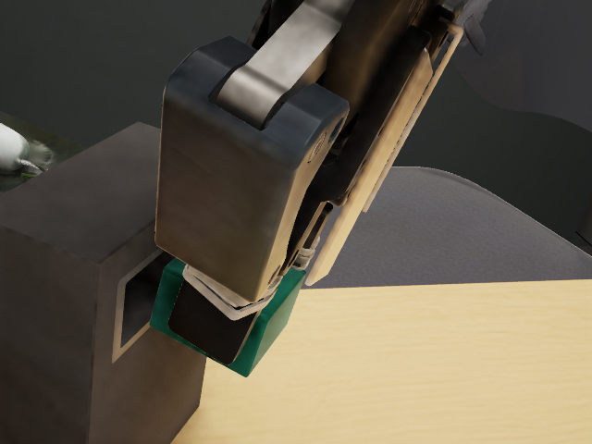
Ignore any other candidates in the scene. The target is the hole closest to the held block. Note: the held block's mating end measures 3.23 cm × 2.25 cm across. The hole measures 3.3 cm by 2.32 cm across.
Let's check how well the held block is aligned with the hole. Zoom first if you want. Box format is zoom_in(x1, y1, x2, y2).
zoom_in(60, 140, 330, 410)
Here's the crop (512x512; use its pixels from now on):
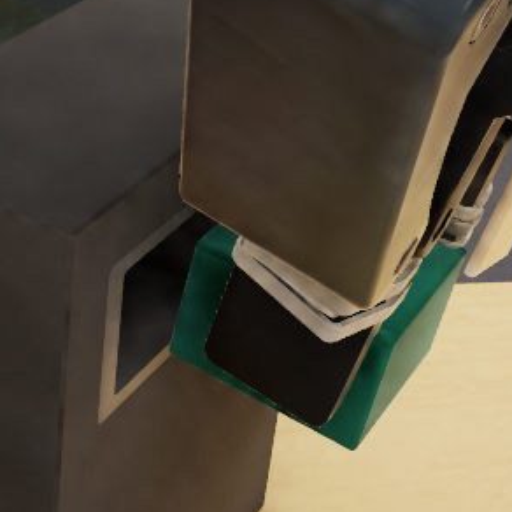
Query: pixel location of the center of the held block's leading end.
(230, 253)
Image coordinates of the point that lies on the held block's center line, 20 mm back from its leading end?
(338, 307)
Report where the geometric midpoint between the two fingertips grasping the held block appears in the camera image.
(324, 322)
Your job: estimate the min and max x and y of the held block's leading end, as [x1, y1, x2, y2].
[165, 159, 291, 354]
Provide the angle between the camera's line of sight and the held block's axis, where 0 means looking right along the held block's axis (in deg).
74
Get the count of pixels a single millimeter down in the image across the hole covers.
6.4
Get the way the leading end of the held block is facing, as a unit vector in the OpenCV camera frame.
[-0.89, -0.42, 0.18]
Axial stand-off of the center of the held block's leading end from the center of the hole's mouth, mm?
3.9 mm
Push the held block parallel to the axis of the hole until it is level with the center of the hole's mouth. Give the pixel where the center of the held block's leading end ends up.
(209, 245)
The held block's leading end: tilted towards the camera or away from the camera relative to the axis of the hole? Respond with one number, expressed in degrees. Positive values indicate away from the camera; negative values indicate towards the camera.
-4
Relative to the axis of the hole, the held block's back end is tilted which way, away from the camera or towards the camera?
Away
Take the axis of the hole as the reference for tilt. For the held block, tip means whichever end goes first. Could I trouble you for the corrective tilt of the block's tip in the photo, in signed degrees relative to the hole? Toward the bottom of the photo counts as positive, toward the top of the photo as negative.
+5°
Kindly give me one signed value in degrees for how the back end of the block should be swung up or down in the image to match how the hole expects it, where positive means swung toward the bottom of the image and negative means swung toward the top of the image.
-5°
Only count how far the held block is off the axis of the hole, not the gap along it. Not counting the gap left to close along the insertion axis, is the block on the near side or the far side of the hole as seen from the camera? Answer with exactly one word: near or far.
far
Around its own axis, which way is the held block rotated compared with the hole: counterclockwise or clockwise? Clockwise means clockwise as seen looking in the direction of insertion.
Clockwise
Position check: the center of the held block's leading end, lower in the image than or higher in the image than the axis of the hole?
Higher
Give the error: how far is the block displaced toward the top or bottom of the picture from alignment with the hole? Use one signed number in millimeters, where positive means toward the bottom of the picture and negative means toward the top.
-7.7 mm
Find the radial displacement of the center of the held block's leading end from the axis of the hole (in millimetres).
10.3
